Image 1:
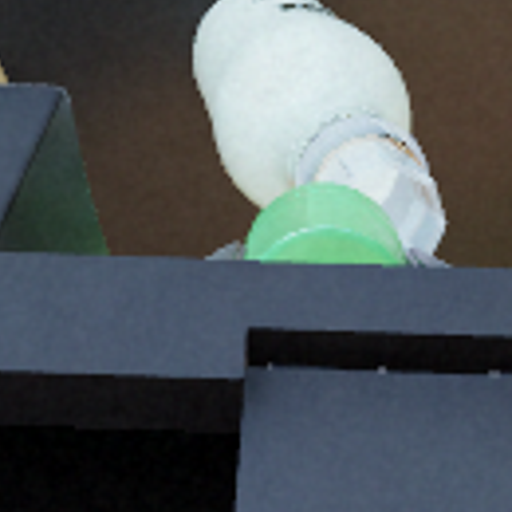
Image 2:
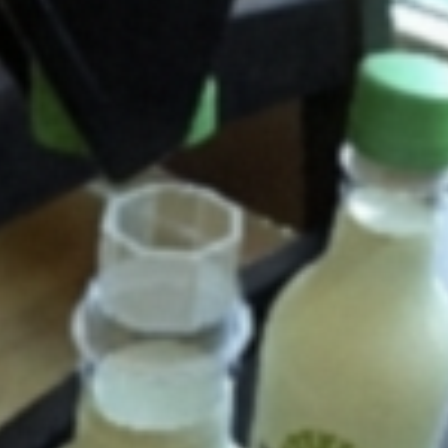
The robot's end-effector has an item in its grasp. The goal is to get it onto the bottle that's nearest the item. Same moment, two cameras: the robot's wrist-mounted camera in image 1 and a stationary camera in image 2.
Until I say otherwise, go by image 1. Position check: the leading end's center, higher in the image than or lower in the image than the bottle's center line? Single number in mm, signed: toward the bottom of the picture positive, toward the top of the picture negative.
2.5
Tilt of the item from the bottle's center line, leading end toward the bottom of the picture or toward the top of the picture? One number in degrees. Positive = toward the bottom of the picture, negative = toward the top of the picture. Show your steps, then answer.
Leading end at [323, 262]
10 mm back along its center line: [325, 291]
If it were straight, that would be at [337, 289]
The difference has a component of 1.7 px toward the bottom of the picture
At about 6.83 px/mm, that's 1.7 / 6.83 = 0.2 mm
Its tail end leans asin(0.2 / 10) = 1° that way, so its leading end points toward the top of the picture
Final answer: -1
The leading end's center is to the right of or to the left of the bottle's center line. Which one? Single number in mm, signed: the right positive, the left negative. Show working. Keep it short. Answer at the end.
Leading end at [323, 262], bottle at [388, 221]
Gap along the axis ≈ 8.7 mm
Pushed straight on, it lands at [313, 241]
Its miss has a component of 75.8 px to the left
Scale that way ≈ 5.74 px/mm
Offset = 75.8 / 5.74 = 13.2 mm
Final answer: -13.2
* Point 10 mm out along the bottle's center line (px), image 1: [405, 244]
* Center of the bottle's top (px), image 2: [174, 218]
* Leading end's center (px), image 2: [126, 127]
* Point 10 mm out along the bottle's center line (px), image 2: [180, 158]
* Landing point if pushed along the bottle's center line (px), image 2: [122, 178]
